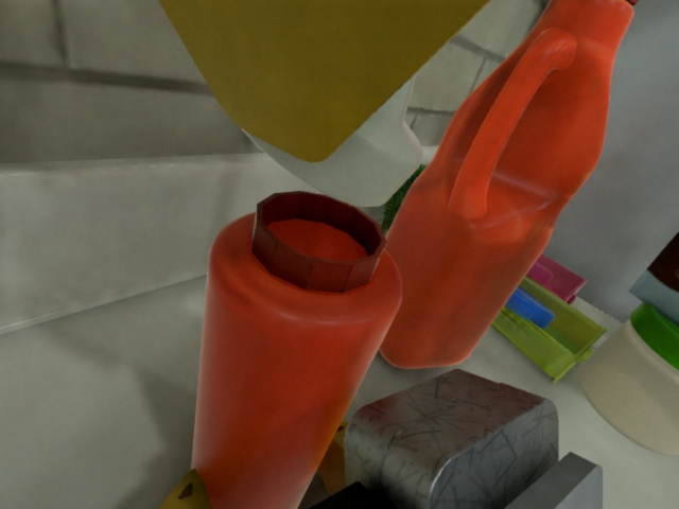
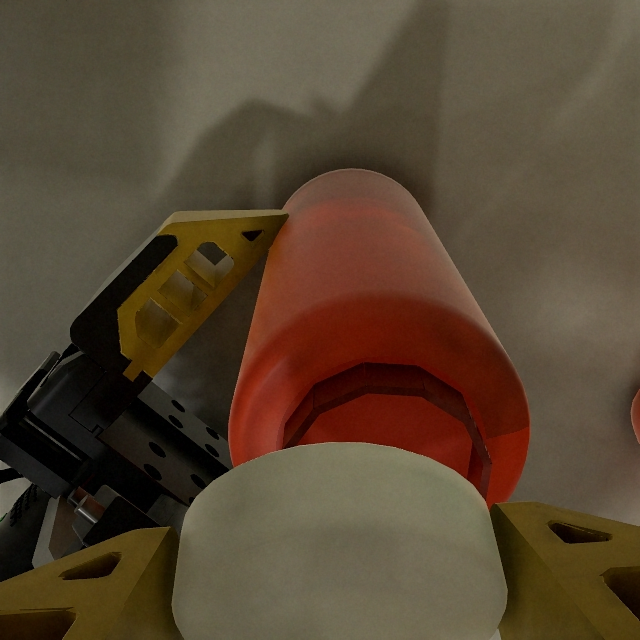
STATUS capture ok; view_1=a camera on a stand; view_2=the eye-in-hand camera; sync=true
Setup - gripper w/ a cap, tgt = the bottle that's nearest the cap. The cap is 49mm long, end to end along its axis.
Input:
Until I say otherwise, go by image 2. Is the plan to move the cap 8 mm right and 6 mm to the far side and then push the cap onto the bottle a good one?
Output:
No. Swing the cap's back end 21° to the near side, pivoting on its leading end. Then make that move, and guide it straight on.
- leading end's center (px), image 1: [311, 139]
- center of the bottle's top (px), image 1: [322, 222]
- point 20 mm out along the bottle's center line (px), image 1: [343, 148]
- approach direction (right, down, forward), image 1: [-0.27, 0.80, 0.54]
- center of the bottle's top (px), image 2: [384, 480]
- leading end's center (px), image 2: [336, 534]
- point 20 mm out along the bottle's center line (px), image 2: [395, 560]
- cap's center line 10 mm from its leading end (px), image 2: [339, 606]
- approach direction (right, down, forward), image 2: [0.01, -0.35, 0.94]
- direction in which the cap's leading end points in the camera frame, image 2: [-0.02, -0.66, 0.75]
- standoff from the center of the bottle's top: 22 mm
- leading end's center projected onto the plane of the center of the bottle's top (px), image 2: [334, 450]
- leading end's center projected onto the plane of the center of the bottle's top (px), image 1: [291, 227]
